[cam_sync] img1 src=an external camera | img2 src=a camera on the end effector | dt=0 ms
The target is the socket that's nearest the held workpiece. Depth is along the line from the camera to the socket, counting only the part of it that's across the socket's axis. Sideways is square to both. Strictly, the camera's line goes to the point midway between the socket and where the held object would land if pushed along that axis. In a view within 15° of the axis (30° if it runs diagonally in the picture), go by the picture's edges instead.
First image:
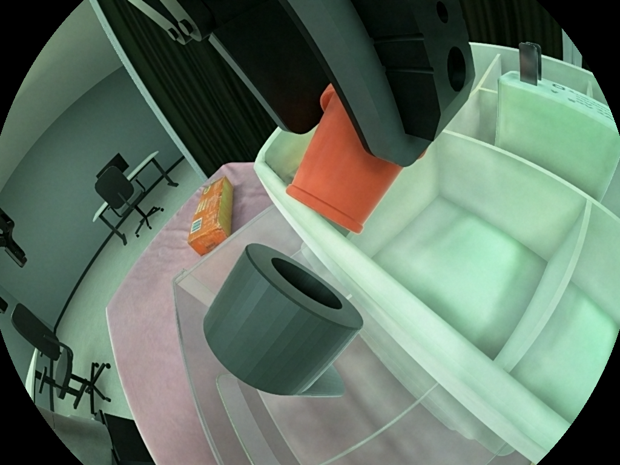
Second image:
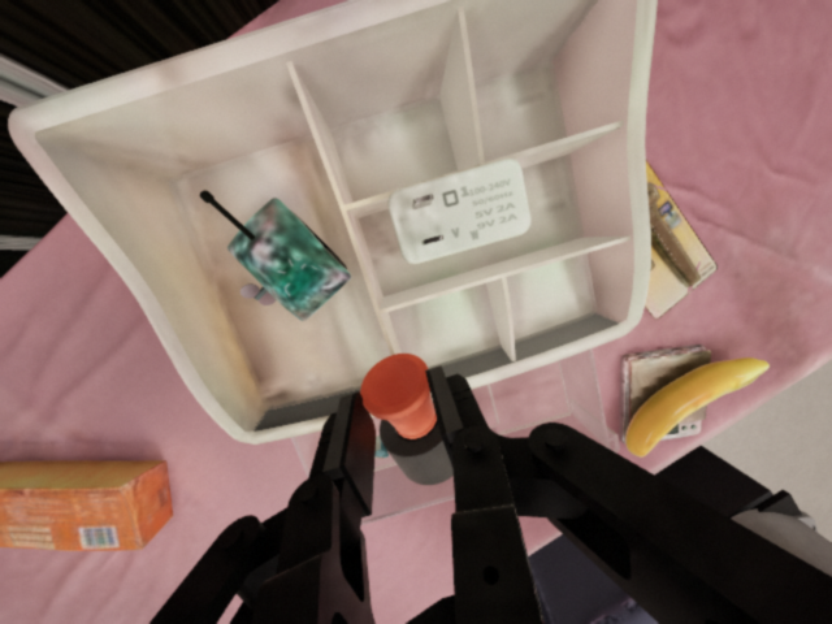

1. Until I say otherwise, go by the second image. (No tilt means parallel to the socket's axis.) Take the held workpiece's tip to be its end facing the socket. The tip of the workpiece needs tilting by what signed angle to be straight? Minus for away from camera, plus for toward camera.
+7°
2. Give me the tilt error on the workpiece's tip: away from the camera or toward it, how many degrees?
Away from the camera, 7°
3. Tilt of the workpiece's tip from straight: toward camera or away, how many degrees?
Away, 7°
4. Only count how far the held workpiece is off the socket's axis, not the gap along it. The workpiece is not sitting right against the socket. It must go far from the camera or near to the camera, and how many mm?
Far from the camera, by 17 mm.
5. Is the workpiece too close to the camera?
Yes.
